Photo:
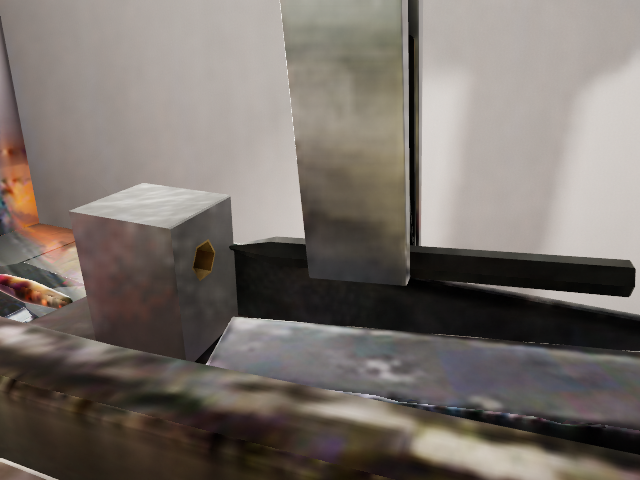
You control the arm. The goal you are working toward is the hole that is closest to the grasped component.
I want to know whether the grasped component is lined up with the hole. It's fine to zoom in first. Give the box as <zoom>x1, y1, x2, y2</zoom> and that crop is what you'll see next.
<zoom>170, 190, 320, 340</zoom>
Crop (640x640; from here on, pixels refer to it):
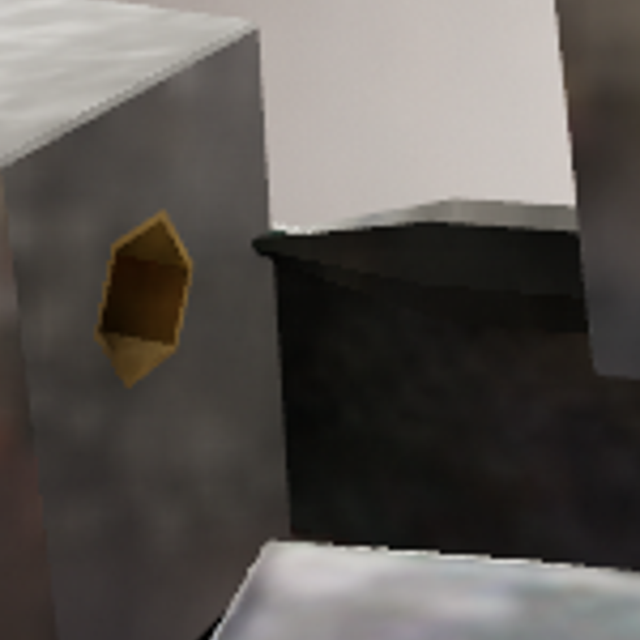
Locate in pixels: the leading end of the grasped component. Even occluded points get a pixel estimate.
(254, 244)
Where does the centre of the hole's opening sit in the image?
(145, 299)
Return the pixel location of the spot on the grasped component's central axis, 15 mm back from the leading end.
(463, 260)
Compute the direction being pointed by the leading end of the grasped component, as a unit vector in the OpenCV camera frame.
[-0.94, -0.06, 0.34]
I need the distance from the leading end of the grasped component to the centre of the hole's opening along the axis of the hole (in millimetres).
6.1 mm
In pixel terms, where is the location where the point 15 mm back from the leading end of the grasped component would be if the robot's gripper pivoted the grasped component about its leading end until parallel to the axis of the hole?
(463, 281)
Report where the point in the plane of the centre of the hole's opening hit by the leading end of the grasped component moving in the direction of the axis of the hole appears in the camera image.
(173, 229)
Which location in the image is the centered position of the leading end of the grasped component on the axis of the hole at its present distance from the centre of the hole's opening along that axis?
(227, 314)
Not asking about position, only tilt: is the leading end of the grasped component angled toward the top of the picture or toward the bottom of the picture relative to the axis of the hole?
down
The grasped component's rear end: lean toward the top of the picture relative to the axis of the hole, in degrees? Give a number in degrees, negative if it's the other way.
5
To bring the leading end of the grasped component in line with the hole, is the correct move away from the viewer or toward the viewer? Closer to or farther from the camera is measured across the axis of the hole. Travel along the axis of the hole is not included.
toward
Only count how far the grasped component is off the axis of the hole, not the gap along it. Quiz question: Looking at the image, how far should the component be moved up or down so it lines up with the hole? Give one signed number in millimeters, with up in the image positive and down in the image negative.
-4.8 mm
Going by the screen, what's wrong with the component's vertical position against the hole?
It's high
